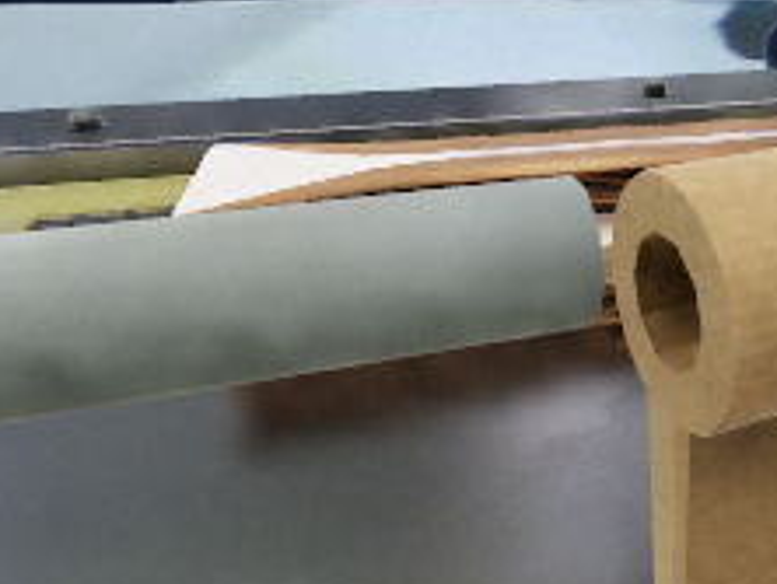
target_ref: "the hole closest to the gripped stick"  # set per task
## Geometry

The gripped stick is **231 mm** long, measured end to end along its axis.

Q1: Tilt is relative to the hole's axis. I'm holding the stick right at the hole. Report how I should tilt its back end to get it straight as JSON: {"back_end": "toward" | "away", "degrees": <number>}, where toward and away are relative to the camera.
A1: {"back_end": "toward", "degrees": 3}
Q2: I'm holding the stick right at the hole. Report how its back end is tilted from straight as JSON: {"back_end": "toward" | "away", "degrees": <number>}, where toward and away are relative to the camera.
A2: {"back_end": "away", "degrees": 3}
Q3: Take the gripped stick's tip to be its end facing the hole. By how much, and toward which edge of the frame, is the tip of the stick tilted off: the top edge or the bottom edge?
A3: 4° toward the bottom edge
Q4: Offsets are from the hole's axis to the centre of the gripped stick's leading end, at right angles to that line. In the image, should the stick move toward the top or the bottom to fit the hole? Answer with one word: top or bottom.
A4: bottom
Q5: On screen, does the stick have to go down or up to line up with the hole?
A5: Down
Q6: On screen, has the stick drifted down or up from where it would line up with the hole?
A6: Up
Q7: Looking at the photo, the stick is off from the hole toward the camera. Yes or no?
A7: Yes
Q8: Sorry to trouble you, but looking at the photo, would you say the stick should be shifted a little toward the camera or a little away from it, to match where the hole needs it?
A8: away
